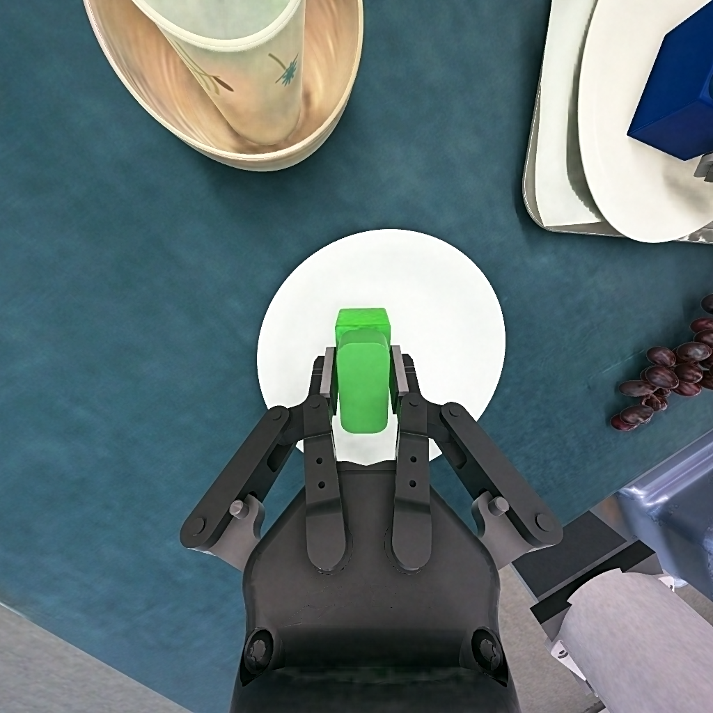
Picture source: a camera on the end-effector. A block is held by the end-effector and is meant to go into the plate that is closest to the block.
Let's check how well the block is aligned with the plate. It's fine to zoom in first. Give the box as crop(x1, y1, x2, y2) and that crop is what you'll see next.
crop(90, 10, 530, 450)
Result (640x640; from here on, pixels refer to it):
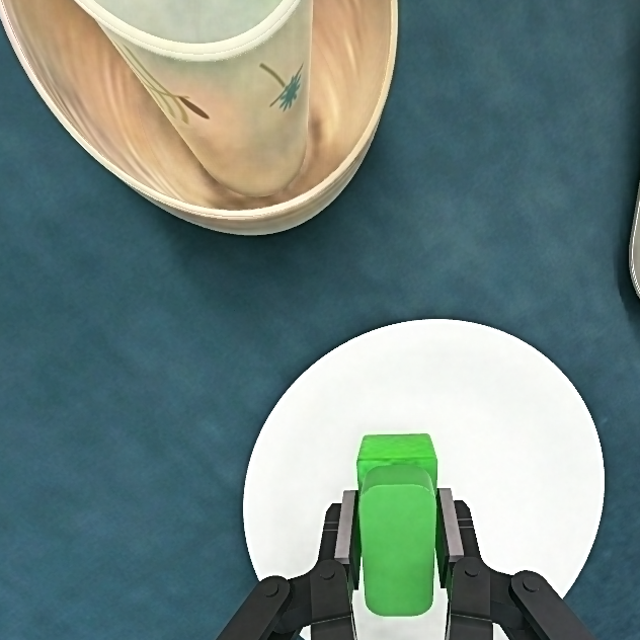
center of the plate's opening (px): [435, 518]
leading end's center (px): [397, 494]
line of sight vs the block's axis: 25°
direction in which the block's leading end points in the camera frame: [0.02, -0.44, 0.90]
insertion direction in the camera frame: [-0.13, -0.23, 0.96]
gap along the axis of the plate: 11.1 mm
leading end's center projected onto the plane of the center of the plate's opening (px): [394, 490]
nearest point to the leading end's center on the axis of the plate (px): [440, 524]
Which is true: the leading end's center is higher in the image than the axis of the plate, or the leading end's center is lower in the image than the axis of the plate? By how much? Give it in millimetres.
higher, 17.2 mm
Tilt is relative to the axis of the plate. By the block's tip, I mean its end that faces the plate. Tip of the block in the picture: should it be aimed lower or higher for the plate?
lower
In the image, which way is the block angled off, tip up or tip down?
Tip up
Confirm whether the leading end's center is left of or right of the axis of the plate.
left
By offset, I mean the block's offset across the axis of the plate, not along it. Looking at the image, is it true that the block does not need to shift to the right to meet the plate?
No
